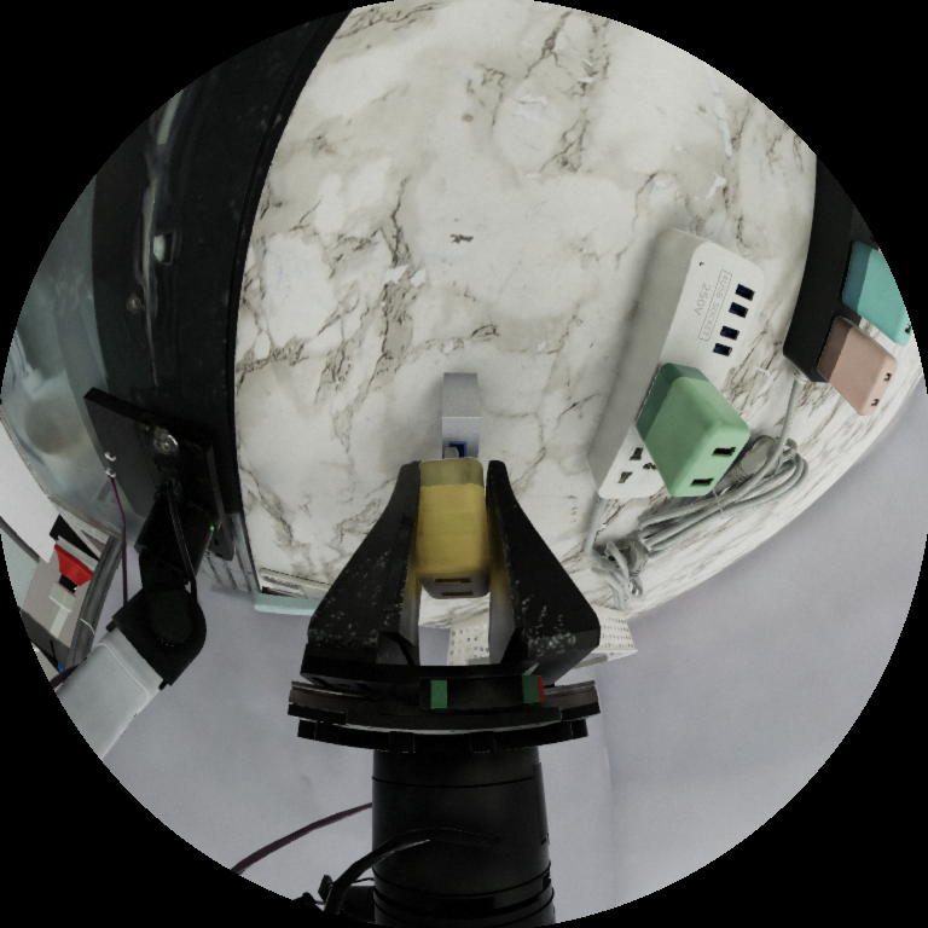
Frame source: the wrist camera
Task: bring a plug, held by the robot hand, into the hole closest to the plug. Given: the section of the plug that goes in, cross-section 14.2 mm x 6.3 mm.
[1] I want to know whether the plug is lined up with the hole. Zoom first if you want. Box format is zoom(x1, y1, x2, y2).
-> zoom(370, 410, 540, 580)
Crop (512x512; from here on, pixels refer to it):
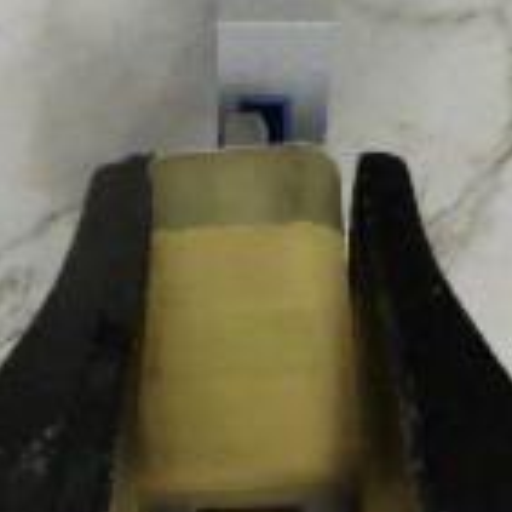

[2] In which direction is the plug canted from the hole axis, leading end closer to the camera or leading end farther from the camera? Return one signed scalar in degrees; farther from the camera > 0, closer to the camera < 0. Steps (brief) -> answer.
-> If it were straight, the plug would be seen about 45° from end-on
It's seen about 51° from end-on
Its rear end leans 51 - 45 = 6° farther from the camera, so its leading end points closer to the camera
Final answer: -6

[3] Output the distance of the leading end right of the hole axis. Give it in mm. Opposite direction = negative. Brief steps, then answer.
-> Leading end at (249, 141), hole at (263, 136)
Gap along the axis ≈ 1.1 mm
Pushed straight in, it lands at (249, 136)
Its miss has a component of 13.6 px left
Scale that way ≈ 6.39 px/mm
Offset = 13.6 / 6.39 = 2.1 mm
Final answer: -2.1

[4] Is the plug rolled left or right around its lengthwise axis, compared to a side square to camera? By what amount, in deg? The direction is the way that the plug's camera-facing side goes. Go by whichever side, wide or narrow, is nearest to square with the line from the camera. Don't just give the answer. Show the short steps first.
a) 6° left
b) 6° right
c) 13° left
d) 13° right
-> Across its leading end, its midline runs from (233, 143) to (266, 140)
Square to the camera, that would run from (232, 141) to (266, 141)
So it's rolled about 6° left
Final answer: a

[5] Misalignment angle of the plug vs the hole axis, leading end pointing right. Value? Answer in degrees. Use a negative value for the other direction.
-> 0

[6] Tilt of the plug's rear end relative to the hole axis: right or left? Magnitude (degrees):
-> 0°

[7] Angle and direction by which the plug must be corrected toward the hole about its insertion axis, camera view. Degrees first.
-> 7° clockwise

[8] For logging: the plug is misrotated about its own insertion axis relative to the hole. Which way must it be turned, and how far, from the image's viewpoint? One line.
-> clockwise 7 degrees
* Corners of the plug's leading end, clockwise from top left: (227, 113), (262, 110), (271, 168), (238, 170)
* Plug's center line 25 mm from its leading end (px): (251, 279)
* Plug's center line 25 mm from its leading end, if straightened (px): (250, 270)
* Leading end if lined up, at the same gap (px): (263, 141)
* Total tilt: 5°
